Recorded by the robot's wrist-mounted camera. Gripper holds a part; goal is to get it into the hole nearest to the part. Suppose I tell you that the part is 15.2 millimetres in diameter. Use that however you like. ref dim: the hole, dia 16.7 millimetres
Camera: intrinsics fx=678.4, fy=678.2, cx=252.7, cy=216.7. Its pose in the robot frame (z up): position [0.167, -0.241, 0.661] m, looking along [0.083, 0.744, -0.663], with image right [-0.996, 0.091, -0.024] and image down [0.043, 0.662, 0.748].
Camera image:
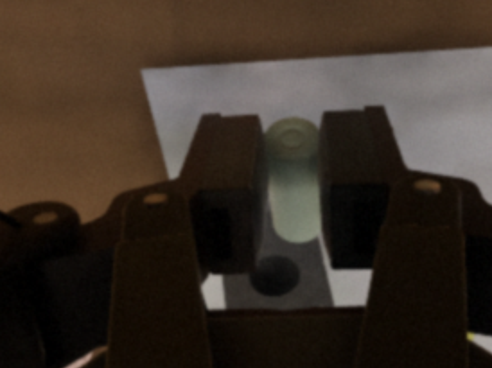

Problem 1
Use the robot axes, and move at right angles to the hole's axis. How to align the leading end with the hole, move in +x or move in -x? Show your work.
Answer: Move right ≈ -9.0 mm, along [-1.00, 0.00, -0.06]
Move away from the camera ≈ 0.6 mm, along [0.06, 0.00, -1.00]
x: -9.0 × -1.0 + 0.6 × 0.06 = 9.0 mm
Final answer: +x

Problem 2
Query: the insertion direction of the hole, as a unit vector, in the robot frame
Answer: [0.00, 1.00, 0.00]

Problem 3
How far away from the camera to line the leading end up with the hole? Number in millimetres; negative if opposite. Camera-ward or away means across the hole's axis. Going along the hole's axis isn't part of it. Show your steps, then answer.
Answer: Leading end at [298, 221], hole at [274, 275]
Gap along the axis ≈ 26.3 mm
Pushed straight in, it lands at [302, 274]
Its miss has a component of 1.4 px towards the camera
Scale that way ≈ 2.46 px/mm
Offset = 1.4 / 2.46 = 0.6 mm
Final answer: 0.6

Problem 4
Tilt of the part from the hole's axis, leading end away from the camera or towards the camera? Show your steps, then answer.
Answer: Leading end at [298, 221]
30 mm back along its center line: [293, 159]
If it were straight, that would be at [294, 147]
The difference has a component of 10.8 px towards the camera
At about 2.61 px/mm, that's 10.8 / 2.61 = 4.1 mm
Its tail end leans asin(4.1 / 30) = 8° that way, so its leading end points away from the camera
Final answer: Away

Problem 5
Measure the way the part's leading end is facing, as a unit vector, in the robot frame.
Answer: [-0.01, 0.99, -0.14]

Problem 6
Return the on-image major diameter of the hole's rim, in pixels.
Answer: 51 px

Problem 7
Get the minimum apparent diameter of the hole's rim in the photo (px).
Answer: 41 px

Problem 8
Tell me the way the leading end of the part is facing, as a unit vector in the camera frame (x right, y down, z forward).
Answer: [0.10, 0.55, 0.83]

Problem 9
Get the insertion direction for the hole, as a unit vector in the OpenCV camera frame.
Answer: [0.09, 0.66, 0.74]

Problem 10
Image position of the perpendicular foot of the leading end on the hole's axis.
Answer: [268, 222]
